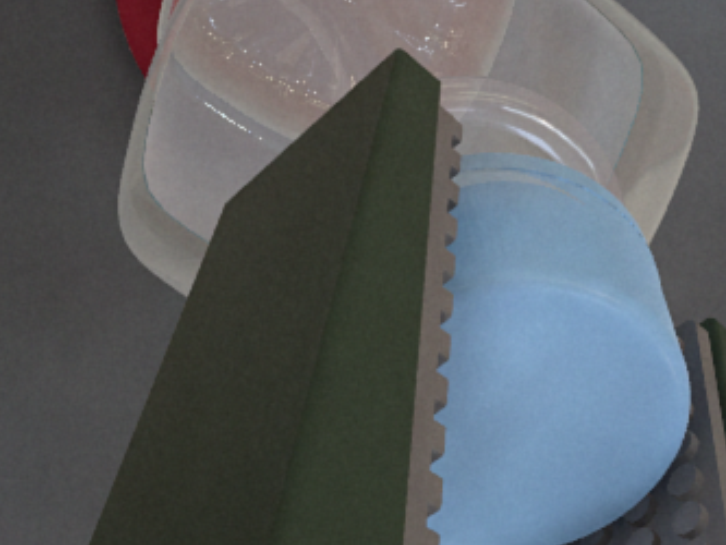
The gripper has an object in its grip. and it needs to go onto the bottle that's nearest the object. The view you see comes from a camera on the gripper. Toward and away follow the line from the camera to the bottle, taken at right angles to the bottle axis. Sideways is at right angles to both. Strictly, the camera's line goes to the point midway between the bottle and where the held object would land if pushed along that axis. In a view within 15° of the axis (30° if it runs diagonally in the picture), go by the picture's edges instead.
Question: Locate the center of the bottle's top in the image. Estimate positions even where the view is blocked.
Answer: (463, 250)
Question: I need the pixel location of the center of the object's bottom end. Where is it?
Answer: (488, 299)
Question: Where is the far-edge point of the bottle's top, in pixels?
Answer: (528, 386)
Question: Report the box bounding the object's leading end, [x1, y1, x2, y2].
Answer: [316, 150, 653, 426]
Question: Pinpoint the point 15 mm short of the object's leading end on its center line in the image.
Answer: (504, 403)
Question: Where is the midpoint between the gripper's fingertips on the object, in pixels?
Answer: (497, 298)
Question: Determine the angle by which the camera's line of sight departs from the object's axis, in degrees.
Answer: 36°
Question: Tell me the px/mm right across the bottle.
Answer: 10.3
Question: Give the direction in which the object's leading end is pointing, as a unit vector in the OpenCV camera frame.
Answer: [-0.15, -0.61, 0.78]
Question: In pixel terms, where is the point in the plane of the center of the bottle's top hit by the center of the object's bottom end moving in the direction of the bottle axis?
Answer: (474, 271)
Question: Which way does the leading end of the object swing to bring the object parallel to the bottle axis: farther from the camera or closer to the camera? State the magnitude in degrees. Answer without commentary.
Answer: Farther, 9°
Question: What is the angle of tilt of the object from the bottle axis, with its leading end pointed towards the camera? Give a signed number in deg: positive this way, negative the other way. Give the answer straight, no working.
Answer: 9
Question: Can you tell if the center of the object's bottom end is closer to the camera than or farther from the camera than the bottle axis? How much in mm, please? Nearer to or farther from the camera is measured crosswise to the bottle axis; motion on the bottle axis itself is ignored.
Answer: Farther, 2 mm
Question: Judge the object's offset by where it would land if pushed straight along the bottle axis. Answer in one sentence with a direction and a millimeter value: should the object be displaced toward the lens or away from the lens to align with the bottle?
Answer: It should be displaced 2 mm toward the lens.
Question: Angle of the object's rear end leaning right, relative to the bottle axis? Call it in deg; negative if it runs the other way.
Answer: -10
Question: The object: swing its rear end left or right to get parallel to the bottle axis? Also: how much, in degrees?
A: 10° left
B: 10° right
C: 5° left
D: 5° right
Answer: B
